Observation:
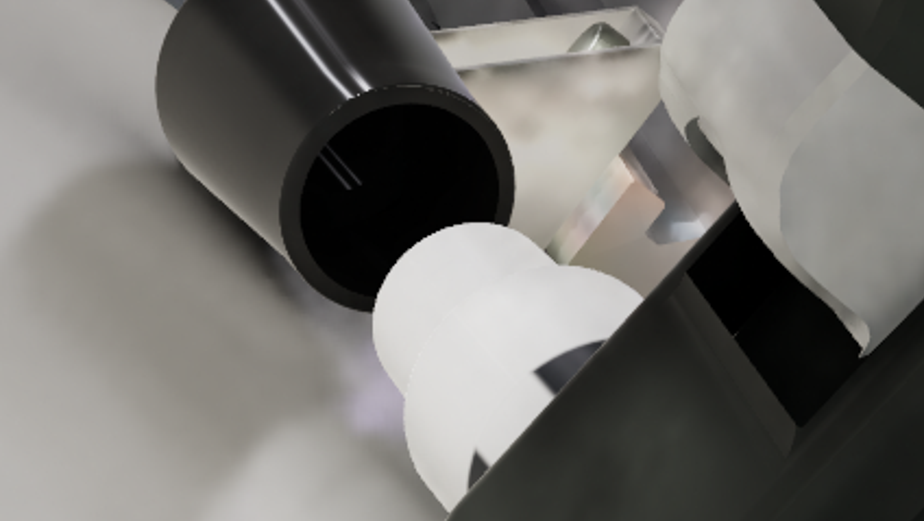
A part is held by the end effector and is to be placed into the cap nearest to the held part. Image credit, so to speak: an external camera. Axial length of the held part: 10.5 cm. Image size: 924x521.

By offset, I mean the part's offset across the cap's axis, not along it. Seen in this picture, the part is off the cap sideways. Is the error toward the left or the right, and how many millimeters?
Toward the left, 0.8 mm

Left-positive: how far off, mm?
0.8 mm

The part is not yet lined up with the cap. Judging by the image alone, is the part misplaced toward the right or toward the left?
Toward the left

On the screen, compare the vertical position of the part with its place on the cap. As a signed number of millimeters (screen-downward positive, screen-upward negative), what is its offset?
+1.4 mm

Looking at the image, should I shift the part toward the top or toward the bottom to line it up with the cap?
Shift it toward the top of the image.
